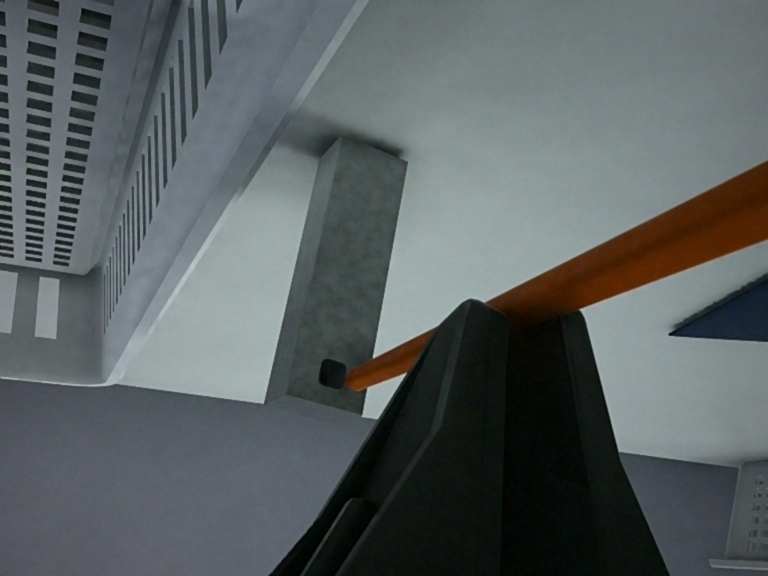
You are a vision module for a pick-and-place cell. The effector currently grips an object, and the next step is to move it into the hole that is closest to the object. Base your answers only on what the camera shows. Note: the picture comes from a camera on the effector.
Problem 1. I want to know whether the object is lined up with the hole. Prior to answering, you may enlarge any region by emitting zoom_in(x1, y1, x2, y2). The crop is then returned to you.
zoom_in(290, 320, 440, 470)
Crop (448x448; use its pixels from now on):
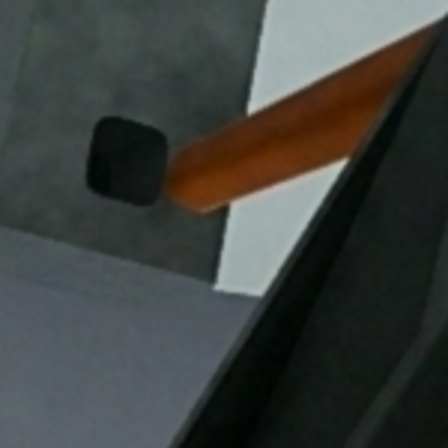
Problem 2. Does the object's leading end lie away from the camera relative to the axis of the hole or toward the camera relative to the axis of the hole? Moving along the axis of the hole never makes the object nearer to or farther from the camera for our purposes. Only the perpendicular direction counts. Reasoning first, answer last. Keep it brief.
Leading end at (189, 181), hole at (127, 161)
Gap along the axis ≈ 4.3 mm
Pushed straight in, it lands at (166, 190)
Its miss has a component of 25.1 px away from the camera
Scale that way ≈ 12.43 px/mm
Offset = 25.1 / 12.43 = 2.0 mm
Answer: away
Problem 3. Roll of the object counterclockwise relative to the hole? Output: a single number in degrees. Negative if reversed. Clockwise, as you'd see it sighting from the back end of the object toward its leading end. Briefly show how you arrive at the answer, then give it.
Across its leading end, its midline runs from (166, 168) to (212, 195)
Matched to the hole, that would run from (164, 174) to (214, 188)
So it's rolled about 14° clockwise
Answer: -14
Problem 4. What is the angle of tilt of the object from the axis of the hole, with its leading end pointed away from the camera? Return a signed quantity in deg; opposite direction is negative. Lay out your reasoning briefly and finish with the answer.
Leading end at (189, 181)
20 mm back along its center line: (316, 126)
If it were straight, that would be at (314, 132)
The difference has a component of 4.5 px away from the camera
At about 13.52 px/mm, that's 4.5 / 13.52 = 0.3 mm
Its back end leans asin(0.3 / 20) = 1° that way, so its leading end points toward the camera
Answer: -1
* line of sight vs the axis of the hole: 24°
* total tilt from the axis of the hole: 1°
